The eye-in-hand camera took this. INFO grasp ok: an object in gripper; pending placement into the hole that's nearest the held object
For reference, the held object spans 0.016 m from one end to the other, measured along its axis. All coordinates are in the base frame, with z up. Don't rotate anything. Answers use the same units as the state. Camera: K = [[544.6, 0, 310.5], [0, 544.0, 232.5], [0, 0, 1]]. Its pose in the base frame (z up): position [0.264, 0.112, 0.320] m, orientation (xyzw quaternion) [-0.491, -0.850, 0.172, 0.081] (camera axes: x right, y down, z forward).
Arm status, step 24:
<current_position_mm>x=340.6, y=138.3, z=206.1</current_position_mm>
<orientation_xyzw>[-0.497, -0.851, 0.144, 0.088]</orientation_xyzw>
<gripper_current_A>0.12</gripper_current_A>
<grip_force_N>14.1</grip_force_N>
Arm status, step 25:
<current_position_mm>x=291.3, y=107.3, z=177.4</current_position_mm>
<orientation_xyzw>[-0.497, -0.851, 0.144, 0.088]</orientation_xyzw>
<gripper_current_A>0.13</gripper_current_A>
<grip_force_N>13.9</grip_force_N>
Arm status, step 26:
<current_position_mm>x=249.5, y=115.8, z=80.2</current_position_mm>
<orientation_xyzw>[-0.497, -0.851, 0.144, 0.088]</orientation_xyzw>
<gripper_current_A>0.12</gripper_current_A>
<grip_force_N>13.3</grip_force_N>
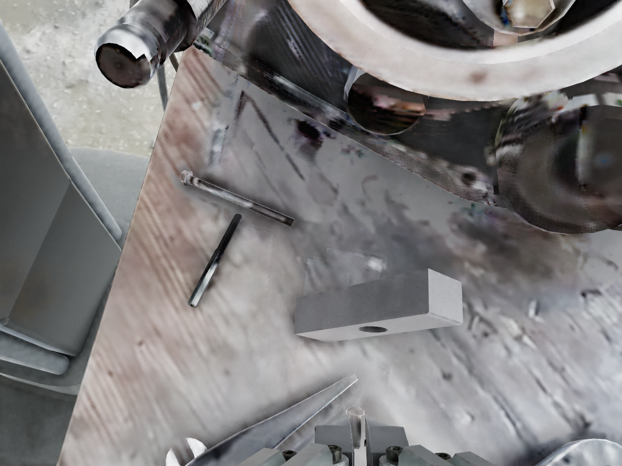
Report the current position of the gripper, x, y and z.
x=249.5, y=115.8, z=80.2
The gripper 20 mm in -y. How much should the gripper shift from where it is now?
x=0.0, y=-20.0, z=0.0
